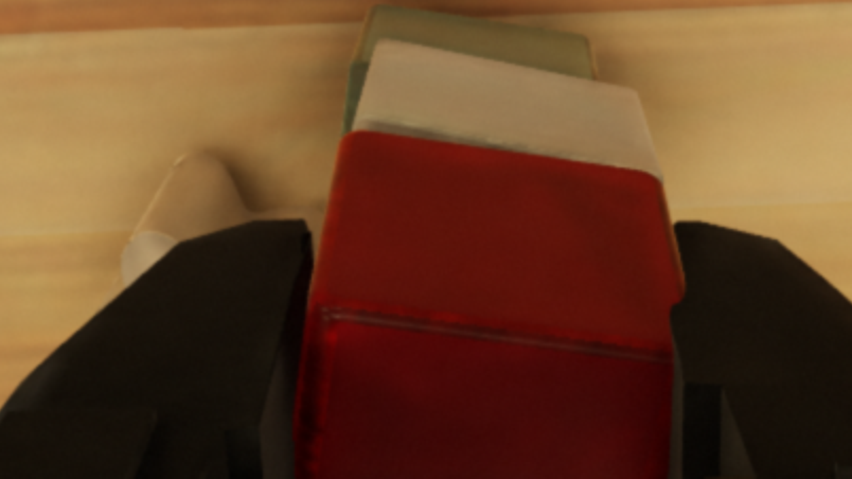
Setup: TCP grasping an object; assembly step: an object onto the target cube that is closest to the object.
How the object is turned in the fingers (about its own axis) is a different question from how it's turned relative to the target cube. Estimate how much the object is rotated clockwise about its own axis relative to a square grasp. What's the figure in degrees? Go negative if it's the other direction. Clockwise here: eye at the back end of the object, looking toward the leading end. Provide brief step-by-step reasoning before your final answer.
Across its leading end, its midline runs from [325, 265] to [629, 306]
Square in the fingers, that would run from [324, 288] to [632, 282]
So it's rolled about 10° clockwise
Final answer: 10

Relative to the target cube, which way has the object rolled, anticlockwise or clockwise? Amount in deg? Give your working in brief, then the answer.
Across its leading end, its midline runs from [325, 265] to [629, 306]
Matched to the target cube, that would run from [326, 258] to [628, 312]
So it's rolled about 3° anticlockwise
Final answer: anticlockwise, 3°

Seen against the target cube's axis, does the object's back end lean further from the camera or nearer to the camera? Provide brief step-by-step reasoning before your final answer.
If it were straight, the object would be seen about 25° from end-on
It's seen about 33° from end-on
Its back end leans 33 - 25 = 8° further from the camera, so its leading end points nearer to the camera
Final answer: further

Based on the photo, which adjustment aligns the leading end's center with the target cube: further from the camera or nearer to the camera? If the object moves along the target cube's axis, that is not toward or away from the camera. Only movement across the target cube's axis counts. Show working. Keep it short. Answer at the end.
Leading end at [478, 285], target cube at [480, 284]
Gap along the axis ≈ 4.3 mm
Pushed straight on, it lands at [479, 267]
Its miss has a component of 17.6 px nearer to the camera
Scale that way ≈ 9.47 px/mm
Offset = 17.6 / 9.47 = 1.9 mm
Final answer: further

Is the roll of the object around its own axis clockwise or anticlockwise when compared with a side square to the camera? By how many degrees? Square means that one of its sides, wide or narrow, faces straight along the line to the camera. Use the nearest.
clockwise, 8°

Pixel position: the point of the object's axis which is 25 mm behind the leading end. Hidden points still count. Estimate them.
[475, 458]

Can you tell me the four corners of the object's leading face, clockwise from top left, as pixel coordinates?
[343, 121], [662, 167], [599, 433], [307, 395]

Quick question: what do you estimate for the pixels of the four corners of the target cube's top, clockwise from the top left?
[351, 112], [669, 175], [598, 444], [298, 388]

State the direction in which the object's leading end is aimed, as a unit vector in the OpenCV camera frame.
[-0.01, -0.43, 0.90]
